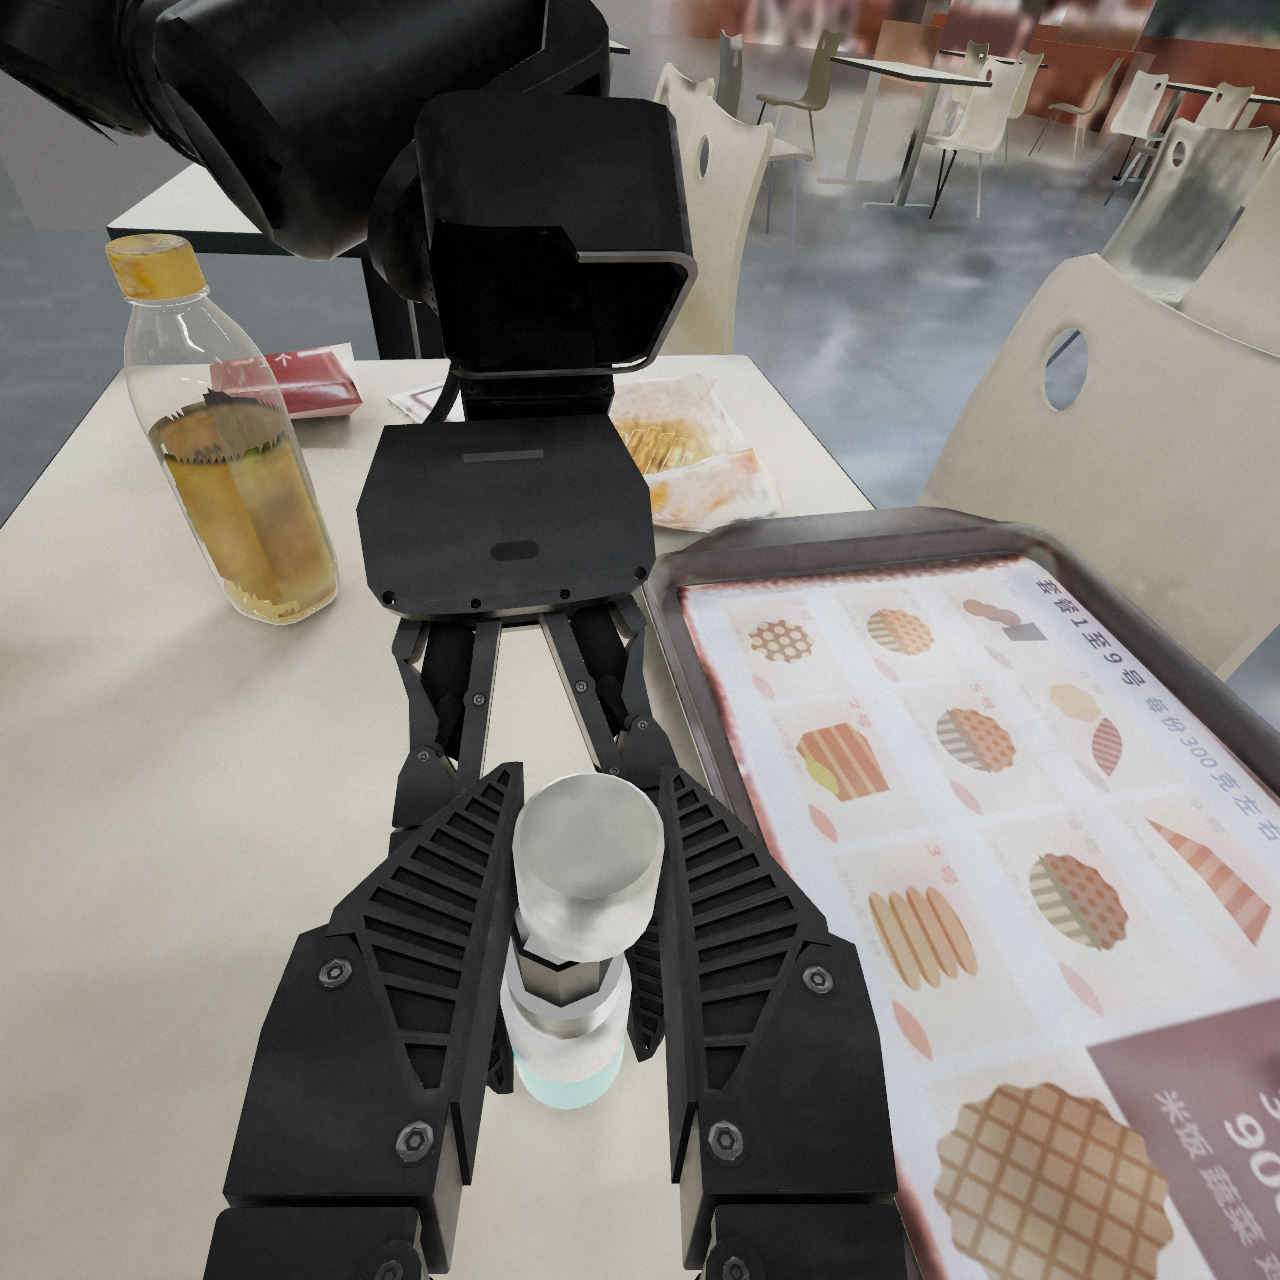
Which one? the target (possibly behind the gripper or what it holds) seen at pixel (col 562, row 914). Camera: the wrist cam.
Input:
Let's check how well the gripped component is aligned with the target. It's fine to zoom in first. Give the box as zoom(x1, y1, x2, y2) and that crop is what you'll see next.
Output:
zoom(520, 770, 770, 1020)
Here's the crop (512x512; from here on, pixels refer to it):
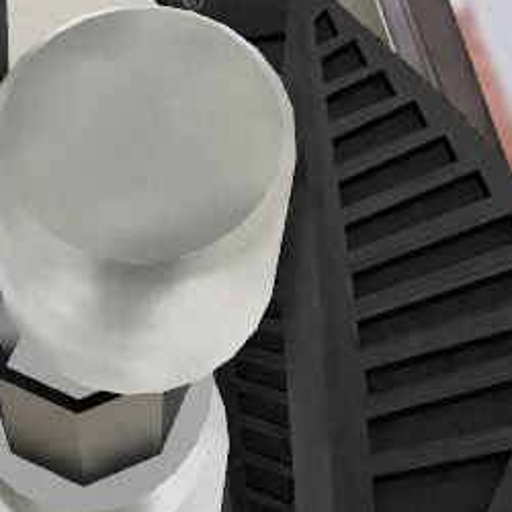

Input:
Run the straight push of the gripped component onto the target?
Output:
No. Move the gripped component 5.8 mm left and 1.2 mm towards the camera. Then slide it straight on.

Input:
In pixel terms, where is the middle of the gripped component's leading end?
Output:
(138, 250)

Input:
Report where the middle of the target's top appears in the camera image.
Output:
(86, 296)

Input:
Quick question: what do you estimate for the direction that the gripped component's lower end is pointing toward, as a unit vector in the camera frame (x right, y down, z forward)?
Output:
[-0.07, 0.73, 0.68]

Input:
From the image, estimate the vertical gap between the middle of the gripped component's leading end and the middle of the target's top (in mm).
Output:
7.8

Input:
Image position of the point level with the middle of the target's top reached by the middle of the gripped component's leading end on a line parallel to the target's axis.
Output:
(138, 282)

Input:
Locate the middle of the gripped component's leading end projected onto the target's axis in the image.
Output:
(84, 265)
